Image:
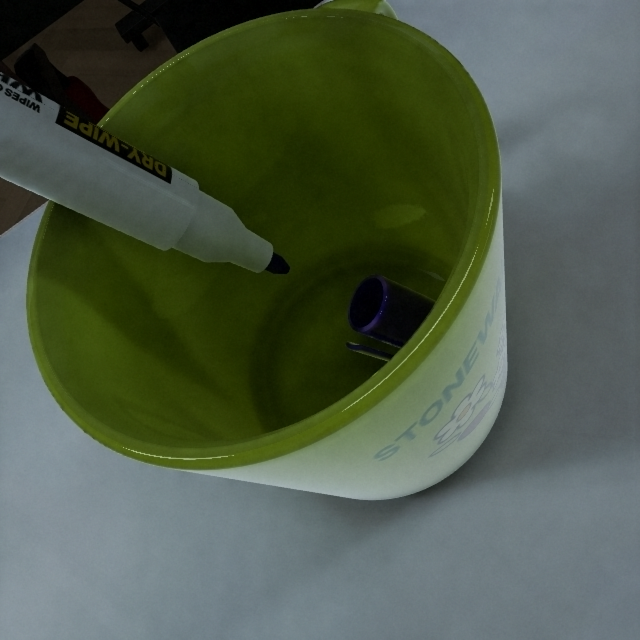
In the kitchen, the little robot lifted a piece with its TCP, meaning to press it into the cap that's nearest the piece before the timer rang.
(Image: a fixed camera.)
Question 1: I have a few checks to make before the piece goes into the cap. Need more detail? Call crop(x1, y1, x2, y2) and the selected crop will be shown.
crop(170, 90, 480, 400)
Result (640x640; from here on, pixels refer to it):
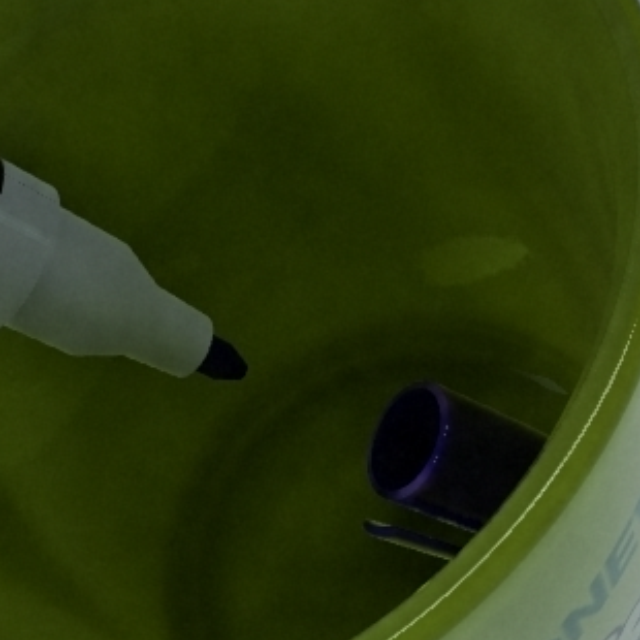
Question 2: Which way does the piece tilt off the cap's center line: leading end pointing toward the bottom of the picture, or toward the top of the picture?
Down
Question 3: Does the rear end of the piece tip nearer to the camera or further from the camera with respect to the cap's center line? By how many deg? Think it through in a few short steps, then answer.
If it were straight, the piece would be seen about 66° from end-on
It's seen about 58° from end-on
Its rear end leans 66 - 58 = 8° nearer to the camera, so its leading end points further from the camera
Answer: 8° nearer
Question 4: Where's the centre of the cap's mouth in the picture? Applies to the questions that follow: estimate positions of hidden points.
(404, 439)
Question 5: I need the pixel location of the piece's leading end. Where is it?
(245, 373)
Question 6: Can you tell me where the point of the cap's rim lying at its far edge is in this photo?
(378, 428)
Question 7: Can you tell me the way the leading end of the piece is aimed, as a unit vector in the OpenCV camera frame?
[0.73, 0.32, 0.61]
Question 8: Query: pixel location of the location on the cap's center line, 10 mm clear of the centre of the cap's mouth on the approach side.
(338, 411)
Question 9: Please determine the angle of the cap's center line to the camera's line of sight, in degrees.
57
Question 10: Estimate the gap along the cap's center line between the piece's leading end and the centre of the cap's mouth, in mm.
23.0
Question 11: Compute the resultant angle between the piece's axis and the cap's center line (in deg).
9
